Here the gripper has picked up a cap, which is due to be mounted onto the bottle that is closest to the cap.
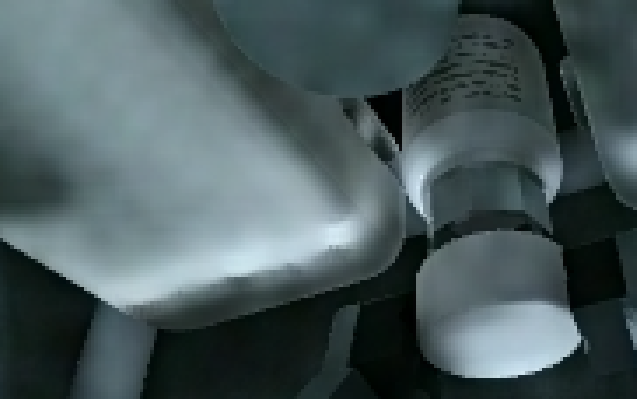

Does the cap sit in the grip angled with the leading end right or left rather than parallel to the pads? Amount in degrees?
Right, 1.0°
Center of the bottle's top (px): (490, 248)
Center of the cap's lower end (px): (496, 276)
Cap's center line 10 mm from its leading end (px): (500, 322)
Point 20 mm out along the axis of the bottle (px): (499, 339)
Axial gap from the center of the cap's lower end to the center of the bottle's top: 5.5 mm
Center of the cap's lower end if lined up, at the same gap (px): (492, 271)
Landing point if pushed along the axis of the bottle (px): (493, 253)
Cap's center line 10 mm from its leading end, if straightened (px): (500, 322)
